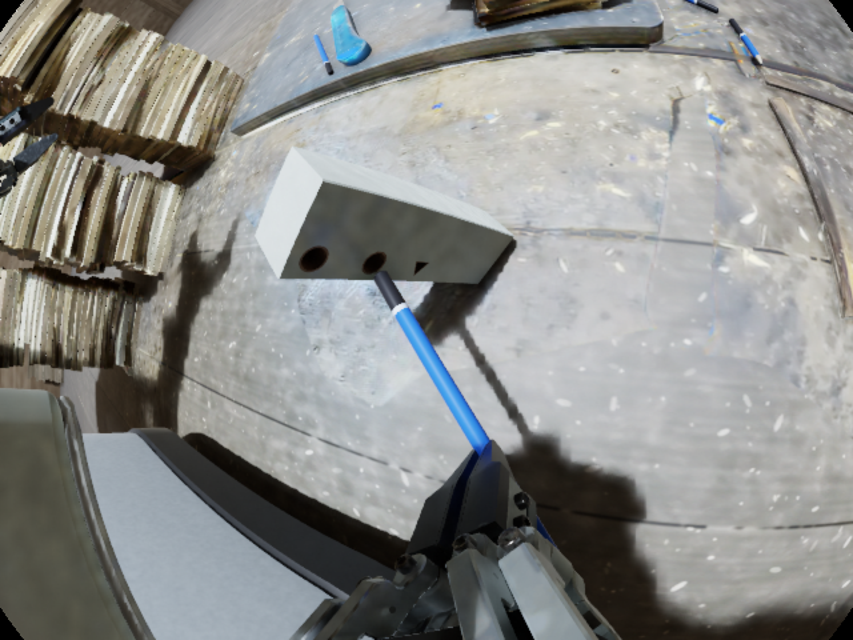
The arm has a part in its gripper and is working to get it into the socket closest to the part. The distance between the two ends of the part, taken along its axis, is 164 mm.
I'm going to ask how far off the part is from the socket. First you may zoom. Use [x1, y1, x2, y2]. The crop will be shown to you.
[300, 200, 440, 340]
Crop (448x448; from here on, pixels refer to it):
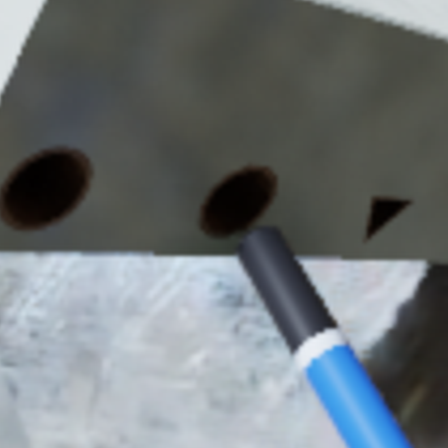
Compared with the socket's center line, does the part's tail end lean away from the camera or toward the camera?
Away
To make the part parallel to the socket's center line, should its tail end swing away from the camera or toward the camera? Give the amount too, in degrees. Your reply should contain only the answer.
Toward, 4°
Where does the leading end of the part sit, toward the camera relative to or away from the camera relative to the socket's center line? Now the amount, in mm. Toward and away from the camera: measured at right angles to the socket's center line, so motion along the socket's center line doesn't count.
Away, 6.1 mm
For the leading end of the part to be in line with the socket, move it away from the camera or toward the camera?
Toward
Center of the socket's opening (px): [238, 202]
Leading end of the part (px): [253, 236]
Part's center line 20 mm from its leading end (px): [319, 346]
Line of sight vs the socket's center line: 54°
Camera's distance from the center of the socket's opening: 16.0 cm
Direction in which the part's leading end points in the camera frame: [-0.50, -0.80, 0.33]
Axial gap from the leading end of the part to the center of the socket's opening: 2.0 mm
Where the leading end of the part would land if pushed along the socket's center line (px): [246, 227]
